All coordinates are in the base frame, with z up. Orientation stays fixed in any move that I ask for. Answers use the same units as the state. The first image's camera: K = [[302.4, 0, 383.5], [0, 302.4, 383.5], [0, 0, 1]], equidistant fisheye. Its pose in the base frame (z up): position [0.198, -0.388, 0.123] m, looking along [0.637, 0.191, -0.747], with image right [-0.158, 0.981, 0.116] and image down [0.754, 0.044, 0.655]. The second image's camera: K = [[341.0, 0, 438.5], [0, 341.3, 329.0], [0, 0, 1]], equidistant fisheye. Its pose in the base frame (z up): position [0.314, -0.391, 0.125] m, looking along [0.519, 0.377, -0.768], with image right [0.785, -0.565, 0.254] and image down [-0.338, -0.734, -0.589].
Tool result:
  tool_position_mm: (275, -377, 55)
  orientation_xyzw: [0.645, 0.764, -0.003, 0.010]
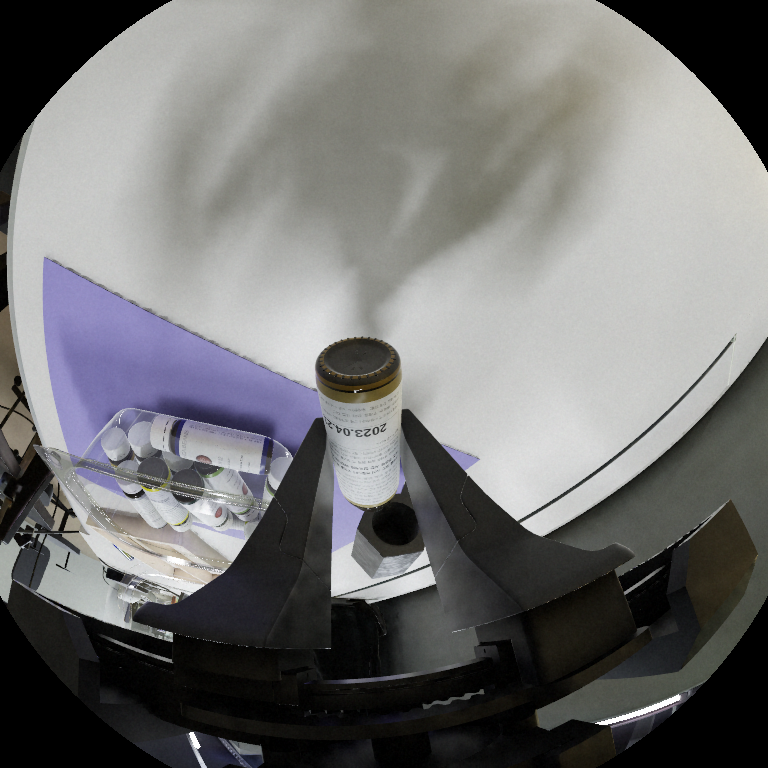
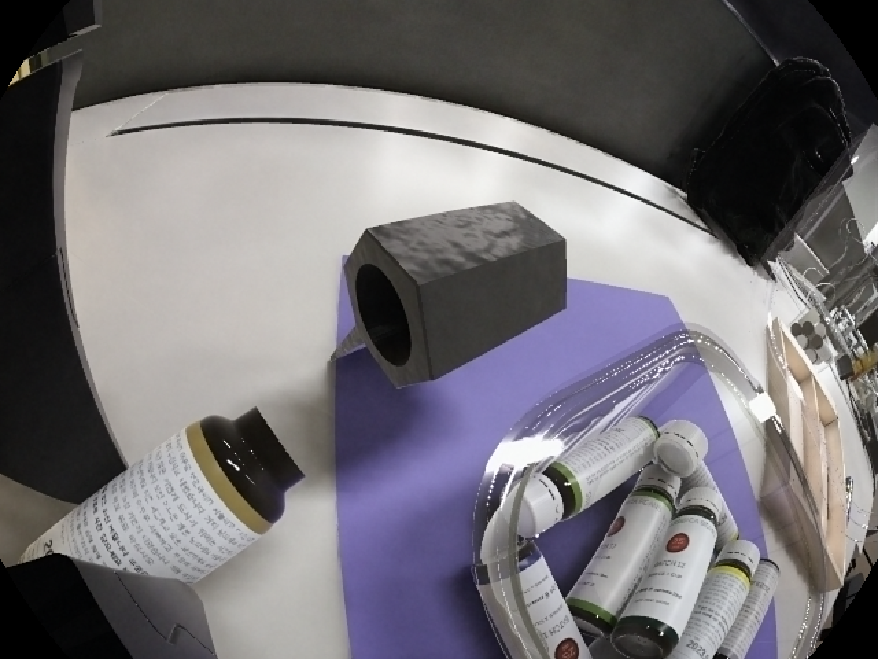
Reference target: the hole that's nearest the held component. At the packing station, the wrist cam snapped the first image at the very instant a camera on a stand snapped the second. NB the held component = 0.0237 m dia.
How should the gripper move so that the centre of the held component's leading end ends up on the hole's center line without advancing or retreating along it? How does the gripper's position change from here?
(0, 17, 0)
